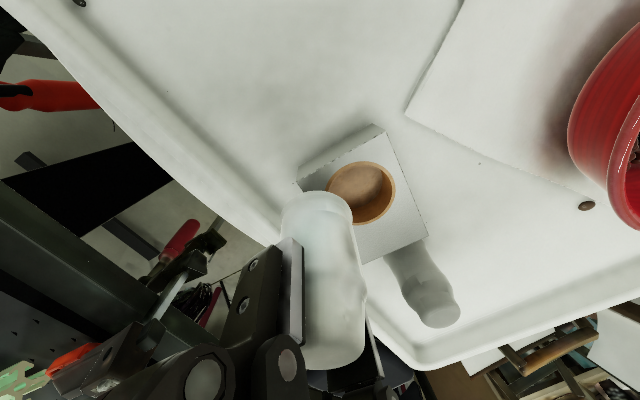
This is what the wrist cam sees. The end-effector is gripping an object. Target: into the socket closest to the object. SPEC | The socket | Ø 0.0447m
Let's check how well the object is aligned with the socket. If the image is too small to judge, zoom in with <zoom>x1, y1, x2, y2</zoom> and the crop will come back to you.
<zoom>160, 90, 470, 400</zoom>
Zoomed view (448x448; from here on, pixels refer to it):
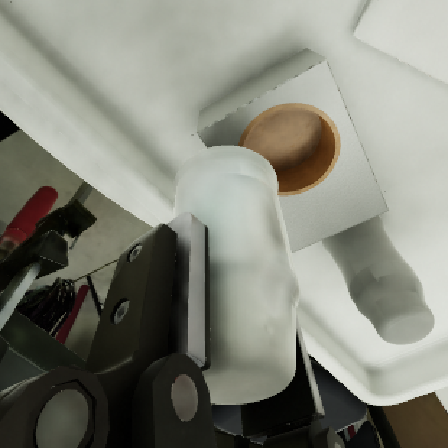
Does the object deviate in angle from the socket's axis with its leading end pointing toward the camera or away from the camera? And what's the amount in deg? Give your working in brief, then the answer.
Leading end at [225, 187]
50 mm back along its center line: [232, 300]
If it were straight, that would be at [229, 286]
The difference has a component of 15.5 px away from the camera
At about 2.44 px/mm, that's 15.5 / 2.44 = 6.4 mm
Its tail end leans asin(6.4 / 50) = 7° that way, so its leading end points toward the camera
Answer: toward, 7°
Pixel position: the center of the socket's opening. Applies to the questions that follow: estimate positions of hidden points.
[288, 153]
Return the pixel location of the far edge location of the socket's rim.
[295, 190]
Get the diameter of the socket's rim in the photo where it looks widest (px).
95 px
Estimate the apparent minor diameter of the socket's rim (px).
82 px
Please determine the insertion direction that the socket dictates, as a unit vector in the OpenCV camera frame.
[-0.04, -0.46, 0.89]
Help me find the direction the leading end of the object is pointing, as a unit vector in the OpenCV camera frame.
[-0.05, -0.57, 0.82]
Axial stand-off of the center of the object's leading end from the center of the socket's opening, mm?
19.1 mm
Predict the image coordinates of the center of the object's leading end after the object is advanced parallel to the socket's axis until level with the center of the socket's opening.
[225, 166]
